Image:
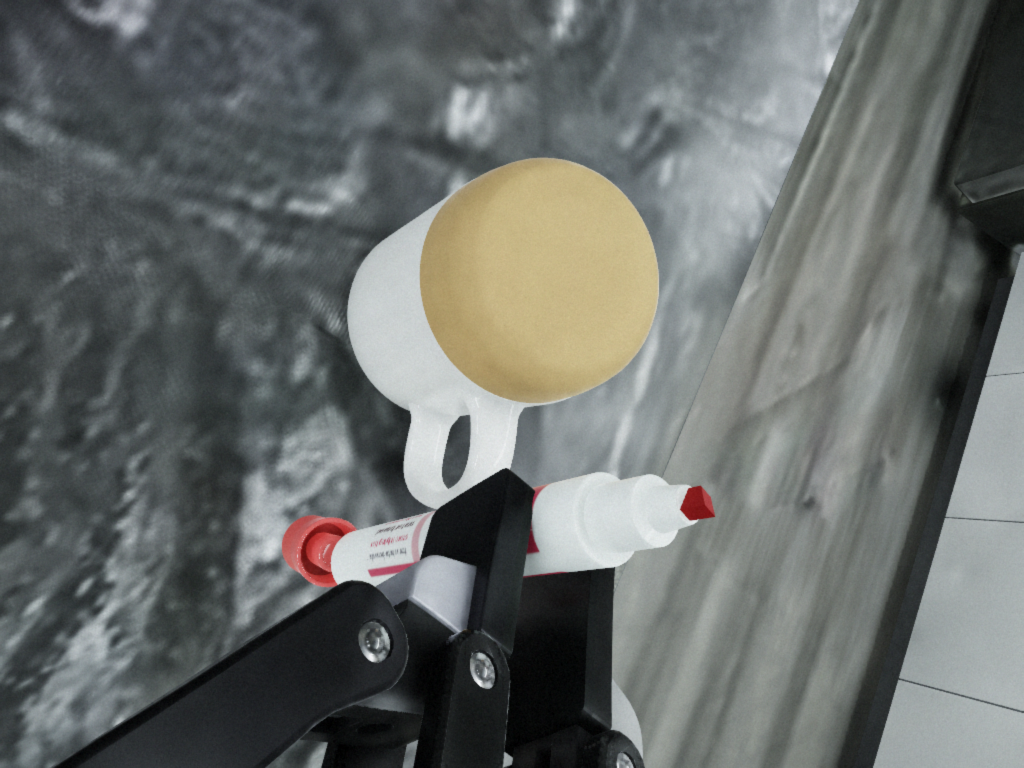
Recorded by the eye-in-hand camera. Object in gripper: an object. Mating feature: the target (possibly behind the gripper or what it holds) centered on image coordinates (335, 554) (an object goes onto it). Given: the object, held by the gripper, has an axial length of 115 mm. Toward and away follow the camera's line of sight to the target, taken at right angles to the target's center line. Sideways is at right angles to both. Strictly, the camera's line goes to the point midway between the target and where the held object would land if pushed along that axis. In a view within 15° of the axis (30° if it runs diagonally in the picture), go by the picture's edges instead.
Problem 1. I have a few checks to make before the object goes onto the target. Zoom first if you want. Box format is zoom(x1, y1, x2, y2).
zoom(290, 500, 420, 630)
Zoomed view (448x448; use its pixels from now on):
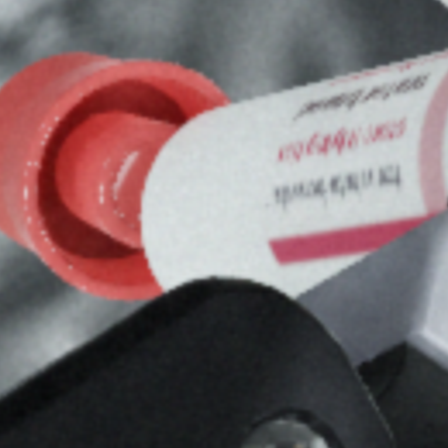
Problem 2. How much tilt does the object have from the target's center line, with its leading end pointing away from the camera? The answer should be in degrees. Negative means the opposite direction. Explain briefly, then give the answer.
Leading end at (237, 217)
20 mm back along its center line: (372, 193)
If it were straight, that would be at (323, 250)
The difference has a component of 26.5 px further from the camera
At about 13.15 px/mm, that's 26.5 / 13.15 = 2.0 mm
Its back end leans asin(2.0 / 20) = 6° that way, so its leading end points nearer to the camera
Final answer: -6
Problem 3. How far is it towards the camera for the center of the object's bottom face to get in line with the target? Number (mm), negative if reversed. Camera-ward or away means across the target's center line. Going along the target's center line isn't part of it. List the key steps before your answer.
Leading end at (237, 217), target at (158, 187)
Gap along the axis ≈ 4.1 mm
Pushed straight on, it lands at (221, 210)
Its miss has a component of 68.0 px further from the camera
Scale that way ≈ 12.28 px/mm
Offset = 68.0 / 12.28 = 5.5 mm
Final answer: +5.5
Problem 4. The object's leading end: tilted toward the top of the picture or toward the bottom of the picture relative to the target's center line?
Down
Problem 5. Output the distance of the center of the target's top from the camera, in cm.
21.9 cm
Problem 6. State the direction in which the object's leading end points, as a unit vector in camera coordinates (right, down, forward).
[-0.63, 0.25, 0.74]
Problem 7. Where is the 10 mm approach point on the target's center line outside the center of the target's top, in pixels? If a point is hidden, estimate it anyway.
(195, 202)
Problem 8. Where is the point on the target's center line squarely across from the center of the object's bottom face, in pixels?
(172, 193)
